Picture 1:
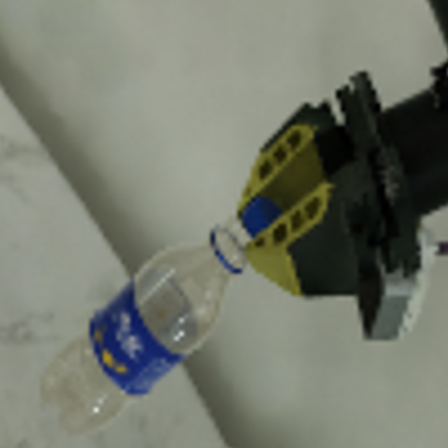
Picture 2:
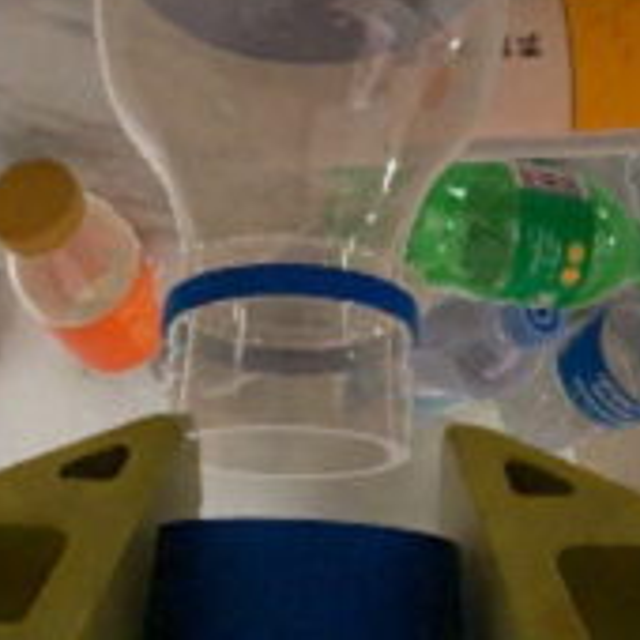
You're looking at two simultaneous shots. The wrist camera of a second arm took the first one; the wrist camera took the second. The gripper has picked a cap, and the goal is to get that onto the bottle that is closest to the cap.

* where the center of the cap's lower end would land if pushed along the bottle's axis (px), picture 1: (249, 240)

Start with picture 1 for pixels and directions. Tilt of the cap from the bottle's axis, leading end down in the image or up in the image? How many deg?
0 degrees
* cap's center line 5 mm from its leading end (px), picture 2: (299, 609)

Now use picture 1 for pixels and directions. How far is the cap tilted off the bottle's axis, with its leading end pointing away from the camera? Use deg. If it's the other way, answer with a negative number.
-1
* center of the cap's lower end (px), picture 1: (258, 231)
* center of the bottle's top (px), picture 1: (243, 234)
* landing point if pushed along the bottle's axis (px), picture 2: (306, 447)
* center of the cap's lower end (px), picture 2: (302, 542)
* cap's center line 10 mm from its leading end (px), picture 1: (270, 218)
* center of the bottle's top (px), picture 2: (285, 456)

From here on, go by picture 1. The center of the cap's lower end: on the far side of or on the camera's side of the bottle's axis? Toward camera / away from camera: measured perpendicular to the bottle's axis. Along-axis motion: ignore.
far side

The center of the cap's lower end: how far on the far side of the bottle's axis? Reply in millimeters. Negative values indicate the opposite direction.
+2

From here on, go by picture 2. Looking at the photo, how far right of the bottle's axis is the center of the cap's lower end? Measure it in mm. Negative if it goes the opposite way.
+2
